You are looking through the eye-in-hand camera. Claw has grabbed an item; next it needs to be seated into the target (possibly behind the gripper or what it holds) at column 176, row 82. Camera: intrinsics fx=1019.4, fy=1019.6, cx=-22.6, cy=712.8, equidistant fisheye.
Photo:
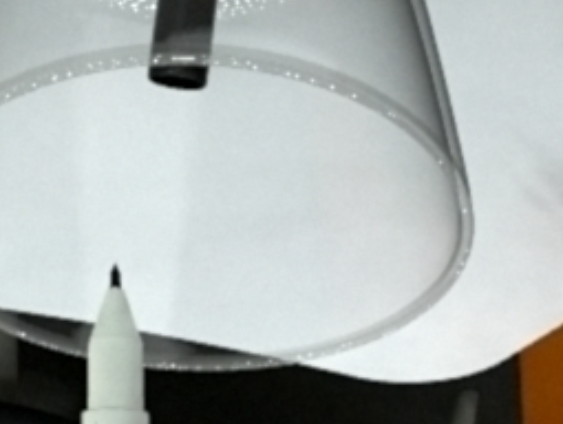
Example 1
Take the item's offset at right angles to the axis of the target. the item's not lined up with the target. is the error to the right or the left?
to the left
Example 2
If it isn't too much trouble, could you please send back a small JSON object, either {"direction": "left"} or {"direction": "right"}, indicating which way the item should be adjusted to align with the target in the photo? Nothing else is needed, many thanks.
{"direction": "right"}
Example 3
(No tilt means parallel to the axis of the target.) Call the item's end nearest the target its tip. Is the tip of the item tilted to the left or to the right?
The tip is tilted to the left.
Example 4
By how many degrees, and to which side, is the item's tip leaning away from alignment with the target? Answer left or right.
8 degrees, left
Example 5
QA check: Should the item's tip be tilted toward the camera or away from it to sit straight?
The tip should be tilted 13° toward the camera.
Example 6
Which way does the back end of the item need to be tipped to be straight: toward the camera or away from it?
The back end needs to be tipped away from the camera.
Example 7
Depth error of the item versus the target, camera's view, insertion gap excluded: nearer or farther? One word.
nearer
